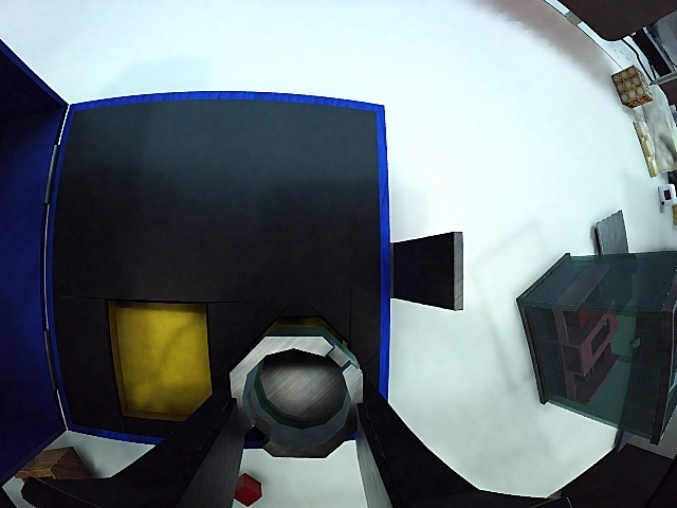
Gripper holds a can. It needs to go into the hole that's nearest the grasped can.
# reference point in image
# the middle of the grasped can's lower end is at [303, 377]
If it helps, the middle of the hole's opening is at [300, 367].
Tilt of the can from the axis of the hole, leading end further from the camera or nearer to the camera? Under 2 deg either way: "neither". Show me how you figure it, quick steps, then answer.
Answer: Leading end at [303, 377]
30 mm back along its center line: [295, 401]
If it were straight, that would be at [317, 409]
The difference has a component of 13.5 px nearer to the camera
At about 2.83 px/mm, that's 13.5 / 2.83 = 4.8 mm
Its rear end leans asin(4.8 / 30) = 9° that way, so its leading end points further from the camera
Final answer: Further

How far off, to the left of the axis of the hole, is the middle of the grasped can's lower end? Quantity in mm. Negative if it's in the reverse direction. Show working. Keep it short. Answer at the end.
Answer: Leading end at [303, 377], hole at [300, 367]
Gap along the axis ≈ 11.8 mm
Pushed straight in, it lands at [299, 368]
Its miss has a component of 0.8 px to the left
Scale that way ≈ 2.27 px/mm
Offset = 0.8 / 2.27 = 0.4 mm
Final answer: 0.4

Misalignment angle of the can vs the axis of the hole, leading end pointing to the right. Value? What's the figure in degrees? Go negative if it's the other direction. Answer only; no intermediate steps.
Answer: 10
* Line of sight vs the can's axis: 16 deg
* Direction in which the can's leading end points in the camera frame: [-0.03, 0.14, 0.99]
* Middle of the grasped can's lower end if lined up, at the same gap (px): [303, 376]
